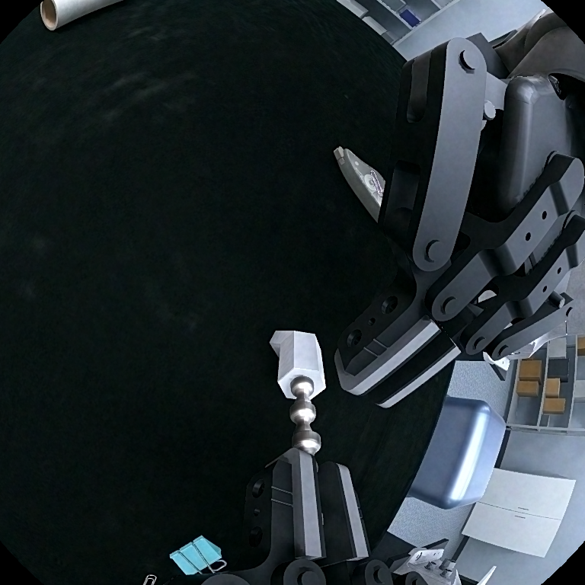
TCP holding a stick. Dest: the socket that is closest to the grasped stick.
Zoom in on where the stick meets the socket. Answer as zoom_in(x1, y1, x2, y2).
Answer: zoom_in(240, 340, 360, 460)
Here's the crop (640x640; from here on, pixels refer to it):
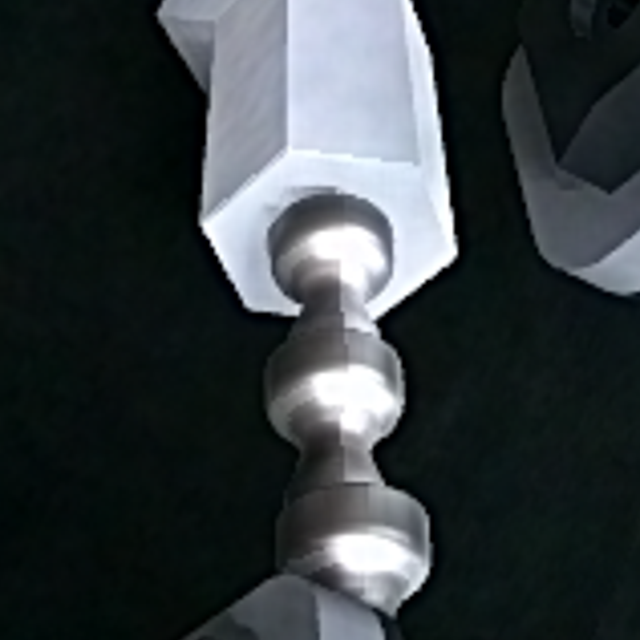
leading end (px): (331, 234)
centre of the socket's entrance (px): (329, 244)
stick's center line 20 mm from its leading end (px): (335, 407)
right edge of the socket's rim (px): (394, 241)
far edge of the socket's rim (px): (331, 287)
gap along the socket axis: 2.2 mm
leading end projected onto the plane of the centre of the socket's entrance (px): (331, 217)
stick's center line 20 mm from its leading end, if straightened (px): (336, 405)

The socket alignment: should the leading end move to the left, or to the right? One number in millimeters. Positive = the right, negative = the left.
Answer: -0.2

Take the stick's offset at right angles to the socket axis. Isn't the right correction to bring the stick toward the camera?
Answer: No
